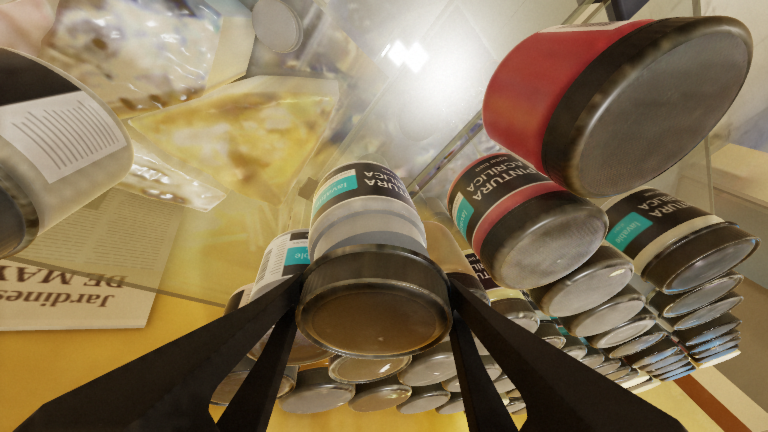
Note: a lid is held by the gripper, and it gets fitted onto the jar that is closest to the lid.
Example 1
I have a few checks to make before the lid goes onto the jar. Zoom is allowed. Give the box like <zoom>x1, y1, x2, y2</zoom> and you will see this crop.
<zoom>270, 170, 520, 420</zoom>
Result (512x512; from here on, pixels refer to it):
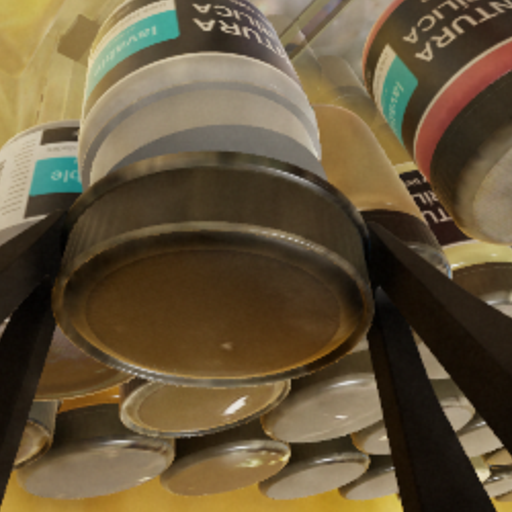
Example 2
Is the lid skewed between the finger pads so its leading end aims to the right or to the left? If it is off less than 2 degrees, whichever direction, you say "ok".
ok
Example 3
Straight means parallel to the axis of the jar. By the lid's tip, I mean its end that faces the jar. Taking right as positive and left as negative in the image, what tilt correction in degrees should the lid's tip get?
-10°
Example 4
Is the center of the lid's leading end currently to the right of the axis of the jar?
No
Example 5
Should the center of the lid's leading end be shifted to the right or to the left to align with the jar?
Right
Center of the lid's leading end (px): (216, 258)
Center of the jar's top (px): (212, 216)
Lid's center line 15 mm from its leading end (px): (213, 322)
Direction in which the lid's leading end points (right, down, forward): [0.01, -0.61, 0.79]
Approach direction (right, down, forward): [-0.17, -0.60, 0.78]
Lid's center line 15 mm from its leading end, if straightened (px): (226, 320)
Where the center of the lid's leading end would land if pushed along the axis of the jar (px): (209, 218)
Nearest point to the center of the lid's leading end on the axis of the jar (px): (219, 255)
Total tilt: 10 degrees
